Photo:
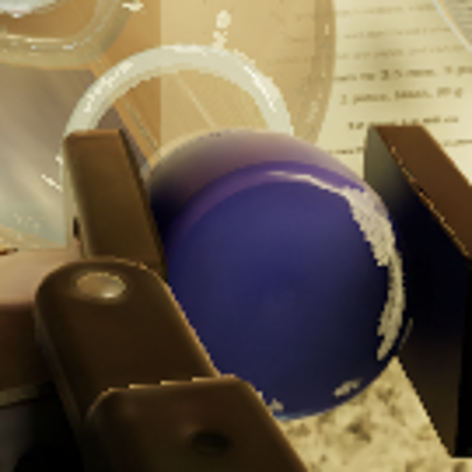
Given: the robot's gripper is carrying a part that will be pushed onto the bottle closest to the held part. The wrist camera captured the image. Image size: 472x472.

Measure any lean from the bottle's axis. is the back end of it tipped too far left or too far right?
left

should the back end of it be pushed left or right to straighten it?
right

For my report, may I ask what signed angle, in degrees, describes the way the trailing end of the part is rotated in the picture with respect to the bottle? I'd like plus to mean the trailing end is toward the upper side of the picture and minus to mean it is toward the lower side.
+11°
